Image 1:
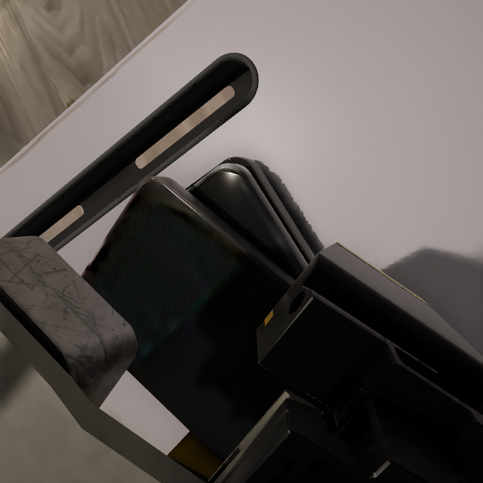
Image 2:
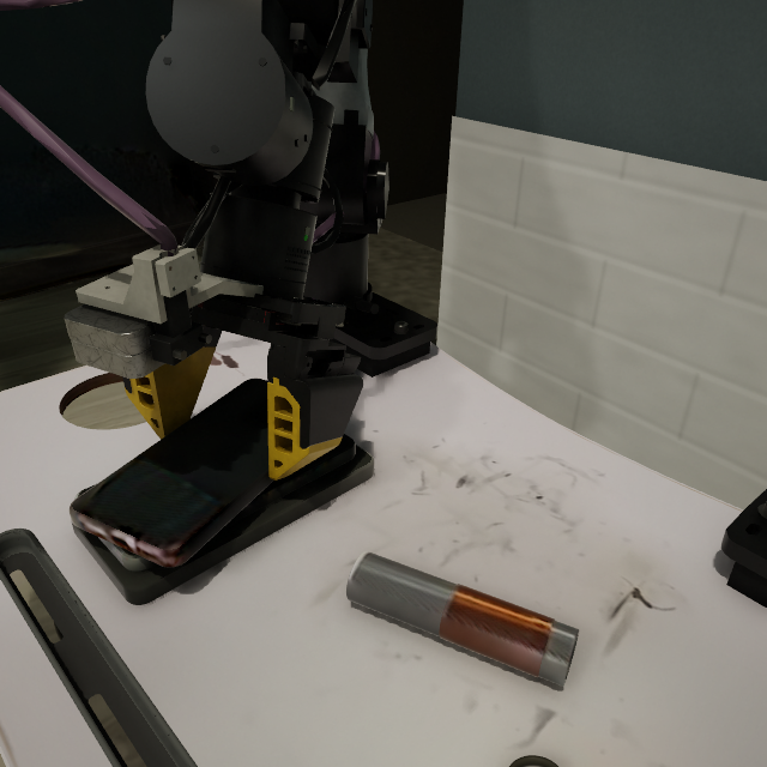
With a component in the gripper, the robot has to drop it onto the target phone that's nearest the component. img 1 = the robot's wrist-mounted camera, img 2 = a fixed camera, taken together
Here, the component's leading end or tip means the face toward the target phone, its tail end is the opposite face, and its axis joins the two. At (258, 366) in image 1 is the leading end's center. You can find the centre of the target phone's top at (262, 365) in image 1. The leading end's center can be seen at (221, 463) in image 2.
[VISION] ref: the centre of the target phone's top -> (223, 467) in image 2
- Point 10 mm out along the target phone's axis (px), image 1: (253, 373)
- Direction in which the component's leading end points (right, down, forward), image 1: [0.35, -0.10, 0.93]
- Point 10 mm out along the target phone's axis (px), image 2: (221, 453)
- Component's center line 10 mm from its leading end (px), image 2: (219, 448)
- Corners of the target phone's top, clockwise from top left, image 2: (67, 494), (290, 398), (361, 442), (128, 564)
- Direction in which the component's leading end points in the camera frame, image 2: [-0.02, 0.87, 0.49]
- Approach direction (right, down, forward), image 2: [-0.02, 0.86, 0.50]
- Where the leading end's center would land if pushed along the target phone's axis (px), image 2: (222, 467)
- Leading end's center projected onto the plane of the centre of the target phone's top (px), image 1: (261, 363)

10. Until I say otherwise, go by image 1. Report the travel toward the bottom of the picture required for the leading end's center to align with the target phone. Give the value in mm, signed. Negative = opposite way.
0.6

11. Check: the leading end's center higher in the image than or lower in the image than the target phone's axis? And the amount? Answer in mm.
Higher, 0.6 mm

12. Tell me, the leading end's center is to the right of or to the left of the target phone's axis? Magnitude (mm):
Left, 0.4 mm

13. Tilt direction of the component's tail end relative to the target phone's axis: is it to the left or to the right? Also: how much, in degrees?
Right, 1 deg

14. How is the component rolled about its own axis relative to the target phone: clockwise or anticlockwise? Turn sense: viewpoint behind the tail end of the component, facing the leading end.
Anticlockwise

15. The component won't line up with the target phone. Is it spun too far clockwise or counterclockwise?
It's spun 19° too far counterclockwise.
